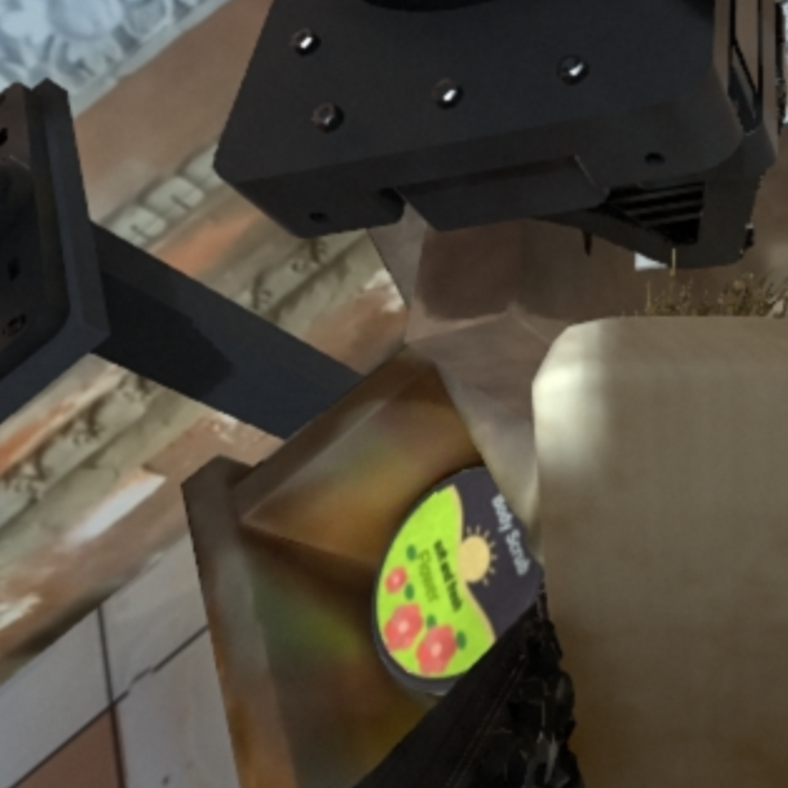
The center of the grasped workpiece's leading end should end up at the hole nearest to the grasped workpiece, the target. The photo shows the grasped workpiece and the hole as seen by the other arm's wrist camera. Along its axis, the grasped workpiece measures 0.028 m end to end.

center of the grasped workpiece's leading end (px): (635, 253)
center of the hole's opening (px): (586, 226)
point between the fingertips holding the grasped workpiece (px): (710, 238)
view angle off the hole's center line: 63°
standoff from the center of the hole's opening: 10.3 mm
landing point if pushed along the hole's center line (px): (596, 264)
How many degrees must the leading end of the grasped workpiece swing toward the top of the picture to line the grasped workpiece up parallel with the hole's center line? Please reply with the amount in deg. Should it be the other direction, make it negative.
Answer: -3
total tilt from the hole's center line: 6°
